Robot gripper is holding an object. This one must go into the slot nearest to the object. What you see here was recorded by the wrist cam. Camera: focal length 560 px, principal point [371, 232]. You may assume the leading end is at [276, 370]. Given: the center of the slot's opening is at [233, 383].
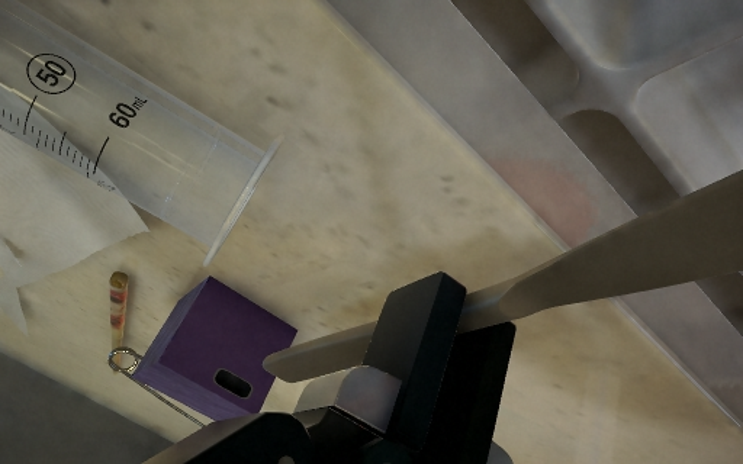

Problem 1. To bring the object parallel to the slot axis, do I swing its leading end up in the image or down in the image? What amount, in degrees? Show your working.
Leading end at [276, 370]
50 mm back along its center line: [345, 349]
If it were straight, that would be at [345, 350]
The difference has a component of 0.7 px up in the image
At about 3.42 px/mm, that's 0.7 / 3.42 = 0.2 mm
Its rear end leans asin(0.2 / 50) = 0° that way
Answer: 0°

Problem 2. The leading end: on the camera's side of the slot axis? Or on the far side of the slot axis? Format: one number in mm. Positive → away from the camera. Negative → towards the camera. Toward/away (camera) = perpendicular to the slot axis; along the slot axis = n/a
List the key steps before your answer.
Leading end at [276, 370], slot at [233, 383]
Gap along the axis ≈ 30.7 mm
Pushed straight in, it lands at [245, 379]
Its miss has a component of 13.2 px away from the camera
Scale that way ≈ 2.39 px/mm
Offset = 13.2 / 2.39 = 5.5 mm
Answer: 5.5

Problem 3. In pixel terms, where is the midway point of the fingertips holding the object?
[450, 308]

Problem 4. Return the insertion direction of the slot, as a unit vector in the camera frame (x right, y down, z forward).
[-0.54, 0.31, 0.78]

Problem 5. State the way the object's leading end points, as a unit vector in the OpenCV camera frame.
[-0.54, 0.32, 0.78]
